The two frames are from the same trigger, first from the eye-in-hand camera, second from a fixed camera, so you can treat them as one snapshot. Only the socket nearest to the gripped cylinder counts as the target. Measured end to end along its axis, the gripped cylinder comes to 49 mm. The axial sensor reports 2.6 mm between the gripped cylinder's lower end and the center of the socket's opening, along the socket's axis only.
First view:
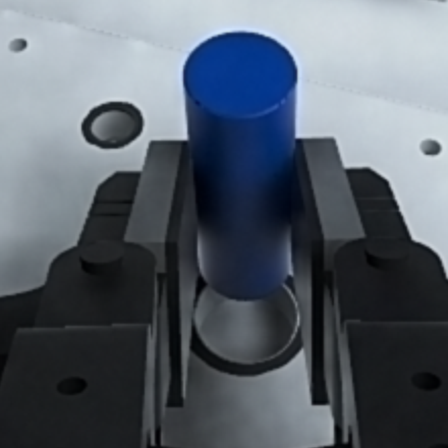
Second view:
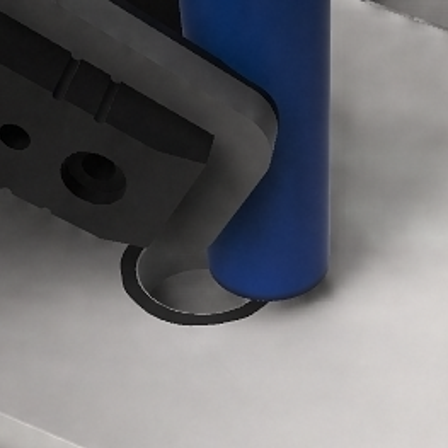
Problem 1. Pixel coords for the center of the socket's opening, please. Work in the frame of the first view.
x=246, y=314
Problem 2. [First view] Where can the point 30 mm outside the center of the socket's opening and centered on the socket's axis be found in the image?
x=246, y=203
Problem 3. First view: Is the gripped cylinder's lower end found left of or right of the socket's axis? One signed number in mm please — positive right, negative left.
0
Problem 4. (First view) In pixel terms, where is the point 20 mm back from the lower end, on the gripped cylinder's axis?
x=243, y=192
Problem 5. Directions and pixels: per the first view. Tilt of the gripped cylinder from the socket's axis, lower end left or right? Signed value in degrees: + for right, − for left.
1
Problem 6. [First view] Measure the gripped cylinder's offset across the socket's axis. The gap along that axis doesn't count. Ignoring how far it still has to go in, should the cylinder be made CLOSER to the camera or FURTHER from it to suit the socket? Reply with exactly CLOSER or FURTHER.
CLOSER
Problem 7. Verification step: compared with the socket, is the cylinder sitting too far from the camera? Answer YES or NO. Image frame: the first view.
YES
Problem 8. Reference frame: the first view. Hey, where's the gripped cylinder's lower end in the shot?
x=245, y=259
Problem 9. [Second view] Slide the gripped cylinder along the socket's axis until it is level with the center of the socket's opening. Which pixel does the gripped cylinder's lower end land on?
x=269, y=277
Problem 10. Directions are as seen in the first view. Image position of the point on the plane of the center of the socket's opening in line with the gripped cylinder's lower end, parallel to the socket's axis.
x=245, y=268
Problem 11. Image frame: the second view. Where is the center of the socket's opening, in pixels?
x=202, y=268
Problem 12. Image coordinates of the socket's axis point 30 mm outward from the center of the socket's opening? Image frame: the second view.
x=194, y=72
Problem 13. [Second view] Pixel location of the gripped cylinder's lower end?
x=269, y=263
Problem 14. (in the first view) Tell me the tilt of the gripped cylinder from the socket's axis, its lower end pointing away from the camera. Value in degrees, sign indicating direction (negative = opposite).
3
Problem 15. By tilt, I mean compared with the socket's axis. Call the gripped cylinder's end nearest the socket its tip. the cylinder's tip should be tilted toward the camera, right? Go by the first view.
yes
